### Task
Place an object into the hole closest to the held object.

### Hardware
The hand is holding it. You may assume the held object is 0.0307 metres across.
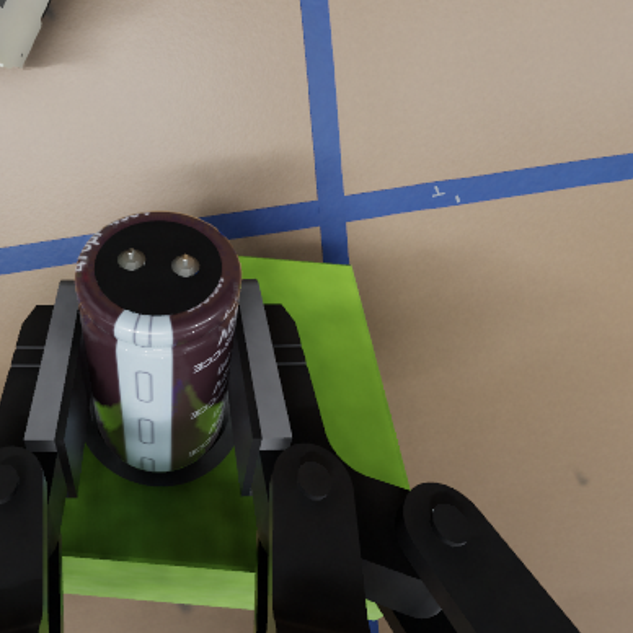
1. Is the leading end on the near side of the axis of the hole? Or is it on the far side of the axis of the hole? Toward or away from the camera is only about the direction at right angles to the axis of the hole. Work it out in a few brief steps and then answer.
Leading end at x=160, y=407, hole at x=160, y=391
Gap along the axis ≈ 1.7 mm
Pushed straight in, it lands at x=159, y=410
Its miss has a component of 18.7 px to the near side
Scale that way ≈ 3.99 px/mm
Offset = 18.7 / 3.99 = 4.7 mm
Final answer: near side
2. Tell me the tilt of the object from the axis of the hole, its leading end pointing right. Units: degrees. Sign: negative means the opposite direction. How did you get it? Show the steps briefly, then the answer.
Leading end at x=160, y=407
50 mm back along its center line: x=158, y=264
If it were straight, that would be at x=174, y=281
The difference has a component of 17.8 px left
At about 5.54 px/mm, that's 17.8 / 5.54 = 3.2 mm
Its rear end leans asin(3.2 / 50) = 4° that way, so its leading end points right
Final answer: 4
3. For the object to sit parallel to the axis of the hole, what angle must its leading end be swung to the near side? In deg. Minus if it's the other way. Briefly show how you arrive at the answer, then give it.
Leading end at x=160, y=407
50 mm back along its center line: x=158, y=264
If it were straight, that would be at x=174, y=281
The difference has a component of 16.1 px to the far side
At about 4.45 px/mm, that's 16.1 / 4.45 = 3.6 mm
Its rear end leans asin(3.6 / 50) = 4° that way, so its leading end points to the near side
Final answer: -4
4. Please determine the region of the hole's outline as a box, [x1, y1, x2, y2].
[89, 328, 231, 468]
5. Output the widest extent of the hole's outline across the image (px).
143 px
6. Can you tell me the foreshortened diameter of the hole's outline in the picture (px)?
139 px
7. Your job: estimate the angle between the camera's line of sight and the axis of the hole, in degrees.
26°
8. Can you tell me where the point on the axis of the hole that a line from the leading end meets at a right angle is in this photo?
x=160, y=388
